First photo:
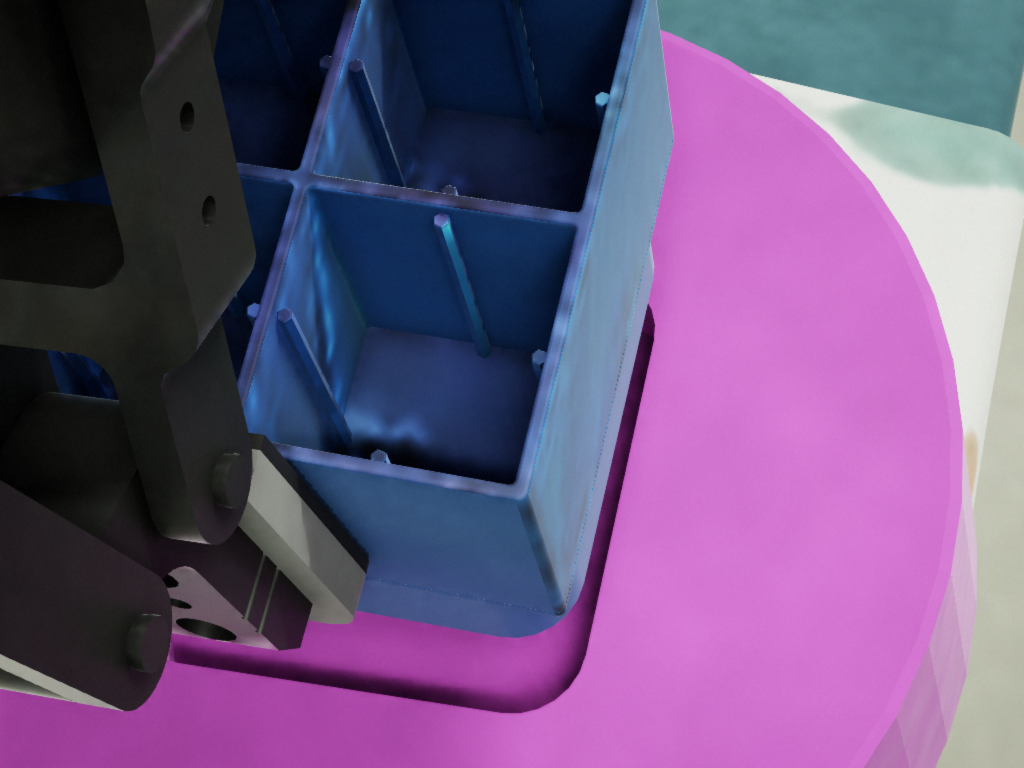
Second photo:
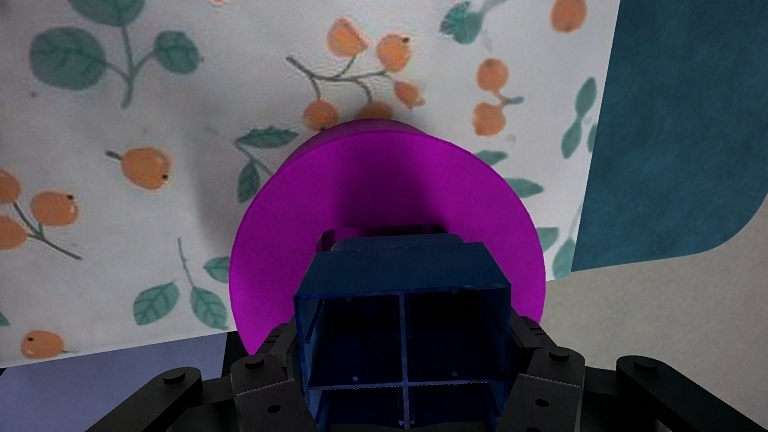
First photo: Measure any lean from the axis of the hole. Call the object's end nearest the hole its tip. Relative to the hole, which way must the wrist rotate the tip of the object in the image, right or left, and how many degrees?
Right, 5 degrees
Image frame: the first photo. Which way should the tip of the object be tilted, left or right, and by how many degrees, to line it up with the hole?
Right, 5 degrees
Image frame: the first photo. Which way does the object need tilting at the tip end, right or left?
Right
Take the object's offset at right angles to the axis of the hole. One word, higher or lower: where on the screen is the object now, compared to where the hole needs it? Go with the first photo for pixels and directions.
higher
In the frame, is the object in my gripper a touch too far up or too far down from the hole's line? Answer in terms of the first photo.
up
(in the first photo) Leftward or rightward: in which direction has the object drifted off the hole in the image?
Rightward
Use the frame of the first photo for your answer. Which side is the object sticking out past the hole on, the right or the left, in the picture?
right
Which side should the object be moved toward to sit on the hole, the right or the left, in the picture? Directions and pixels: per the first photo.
left
